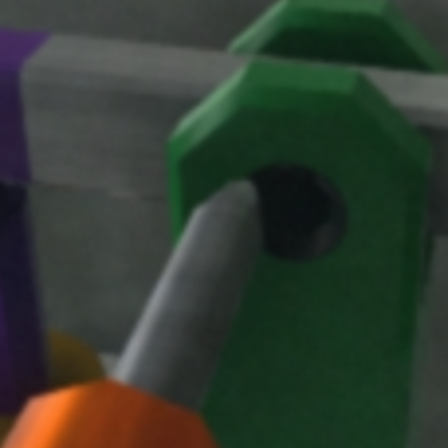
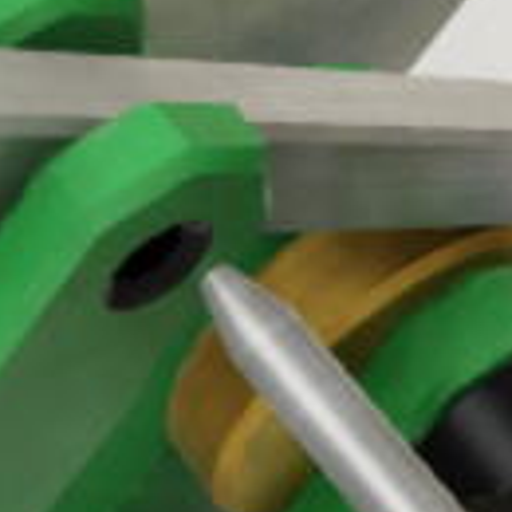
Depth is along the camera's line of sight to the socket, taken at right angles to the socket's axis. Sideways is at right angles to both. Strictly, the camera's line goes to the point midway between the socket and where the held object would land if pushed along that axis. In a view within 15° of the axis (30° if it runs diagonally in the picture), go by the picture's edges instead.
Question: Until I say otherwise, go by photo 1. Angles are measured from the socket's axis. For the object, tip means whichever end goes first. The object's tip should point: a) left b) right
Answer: b

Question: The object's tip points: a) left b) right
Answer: a

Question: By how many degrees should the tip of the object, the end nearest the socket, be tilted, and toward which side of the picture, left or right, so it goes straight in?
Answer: 2° to the right

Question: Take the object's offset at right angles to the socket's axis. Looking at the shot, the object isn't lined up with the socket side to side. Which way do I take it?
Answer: Right

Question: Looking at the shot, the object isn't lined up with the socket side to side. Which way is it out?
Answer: Left

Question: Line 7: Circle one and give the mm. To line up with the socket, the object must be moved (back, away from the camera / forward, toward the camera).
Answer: Back, away from the camera, 4 mm

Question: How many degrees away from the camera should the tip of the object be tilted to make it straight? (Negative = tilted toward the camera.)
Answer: -2°

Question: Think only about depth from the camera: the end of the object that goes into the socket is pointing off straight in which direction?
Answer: Away from the camera
